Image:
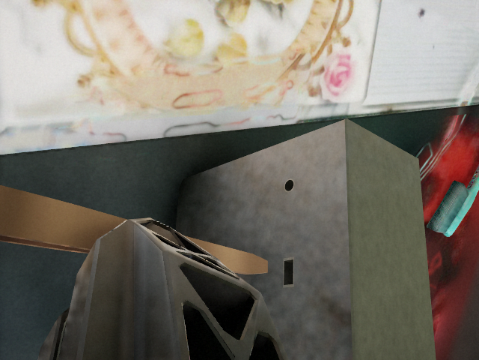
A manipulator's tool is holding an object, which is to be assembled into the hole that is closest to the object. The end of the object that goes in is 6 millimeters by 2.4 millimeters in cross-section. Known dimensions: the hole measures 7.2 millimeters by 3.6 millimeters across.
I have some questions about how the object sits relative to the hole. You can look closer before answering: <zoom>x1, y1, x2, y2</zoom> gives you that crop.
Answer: <zoom>230, 210, 360, 340</zoom>
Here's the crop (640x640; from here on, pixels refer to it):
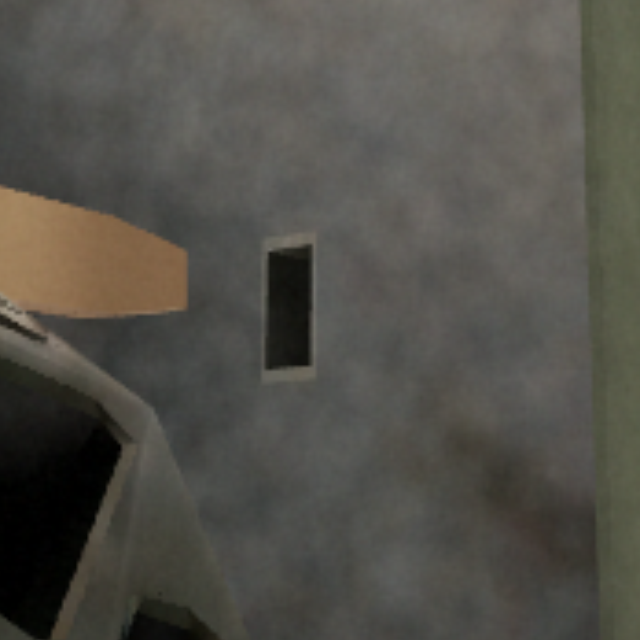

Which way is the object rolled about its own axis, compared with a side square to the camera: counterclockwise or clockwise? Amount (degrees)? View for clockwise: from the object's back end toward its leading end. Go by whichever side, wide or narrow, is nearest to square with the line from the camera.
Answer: counterclockwise, 15°

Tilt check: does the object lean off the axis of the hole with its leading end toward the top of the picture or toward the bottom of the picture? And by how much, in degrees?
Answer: 0°

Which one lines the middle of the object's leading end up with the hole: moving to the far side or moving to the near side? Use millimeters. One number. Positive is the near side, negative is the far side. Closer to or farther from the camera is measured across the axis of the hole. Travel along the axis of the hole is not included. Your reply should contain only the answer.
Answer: -2.9

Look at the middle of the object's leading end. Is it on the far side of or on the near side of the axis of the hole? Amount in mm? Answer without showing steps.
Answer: near side, 2.9 mm
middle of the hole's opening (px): (288, 307)
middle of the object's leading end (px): (171, 282)
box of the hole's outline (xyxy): [265, 244, 311, 370]
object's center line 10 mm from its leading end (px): (36, 255)
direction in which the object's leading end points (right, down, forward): [0.75, 0.25, 0.62]
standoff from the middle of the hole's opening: 12.9 mm
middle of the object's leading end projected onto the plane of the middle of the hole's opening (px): (323, 313)
